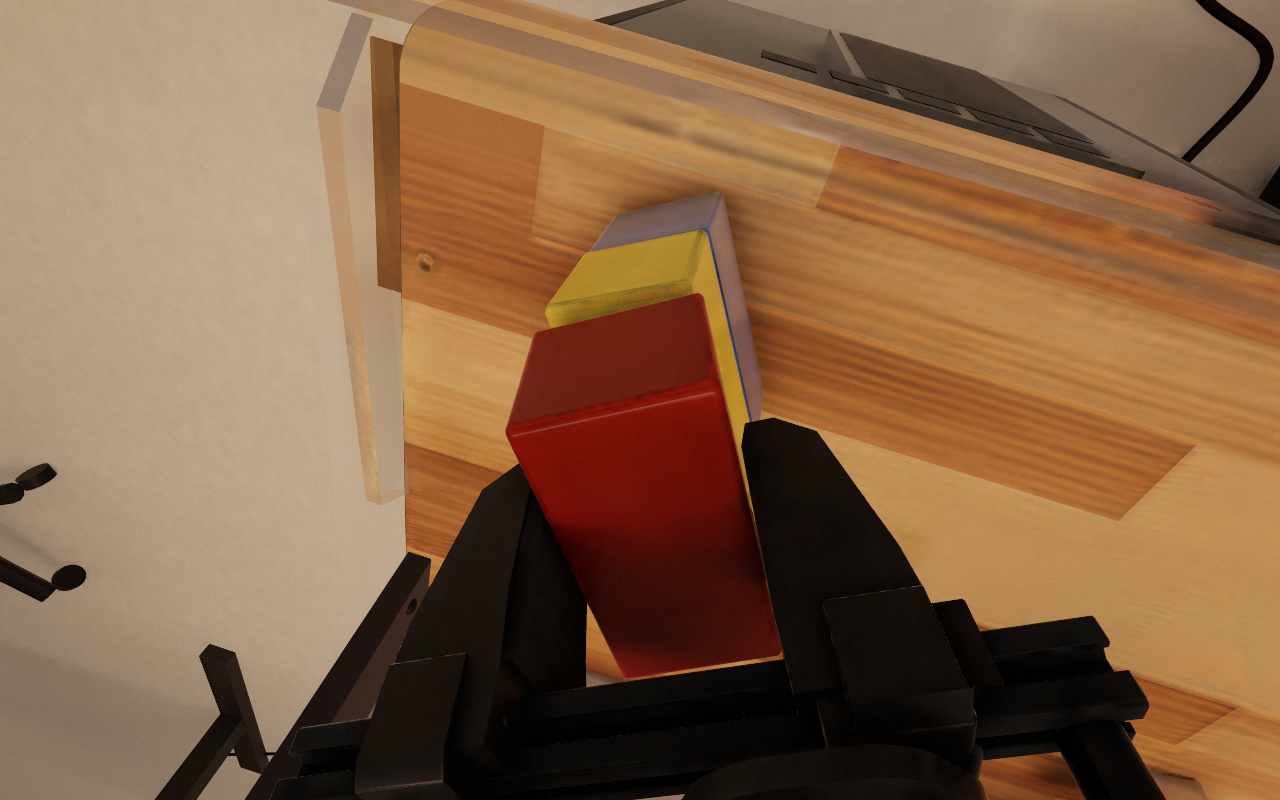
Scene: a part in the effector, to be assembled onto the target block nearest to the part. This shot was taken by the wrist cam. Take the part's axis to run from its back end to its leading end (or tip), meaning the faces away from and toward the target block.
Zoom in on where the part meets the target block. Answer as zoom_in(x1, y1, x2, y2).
zoom_in(420, 190, 840, 610)
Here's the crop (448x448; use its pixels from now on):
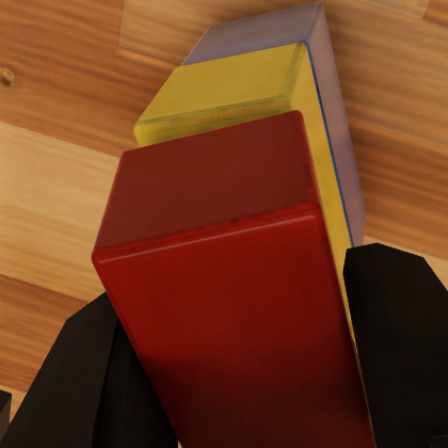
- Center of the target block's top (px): [250, 257]
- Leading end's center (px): [254, 272]
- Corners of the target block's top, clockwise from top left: [127, 127], [287, 98], [354, 367], [223, 373]
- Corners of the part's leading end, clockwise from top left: [119, 149], [300, 104], [361, 370], [220, 396]
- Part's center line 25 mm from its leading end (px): [258, 376]
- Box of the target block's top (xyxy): [127, 98, 354, 373]
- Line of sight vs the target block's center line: 39°
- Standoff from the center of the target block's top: 4.5 mm
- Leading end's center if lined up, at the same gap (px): [245, 272]
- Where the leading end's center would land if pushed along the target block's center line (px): [258, 257]
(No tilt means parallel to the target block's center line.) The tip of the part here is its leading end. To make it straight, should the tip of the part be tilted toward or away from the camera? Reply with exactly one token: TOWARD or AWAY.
TOWARD
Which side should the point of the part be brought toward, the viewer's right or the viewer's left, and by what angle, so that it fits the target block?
The viewer's right, 11°
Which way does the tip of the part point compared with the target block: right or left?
Left
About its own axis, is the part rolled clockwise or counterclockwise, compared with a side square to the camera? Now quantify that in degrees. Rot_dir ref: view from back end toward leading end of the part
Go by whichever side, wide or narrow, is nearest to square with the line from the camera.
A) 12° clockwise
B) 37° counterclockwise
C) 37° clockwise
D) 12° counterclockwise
D
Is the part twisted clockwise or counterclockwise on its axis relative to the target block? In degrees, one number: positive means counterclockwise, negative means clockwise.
-1
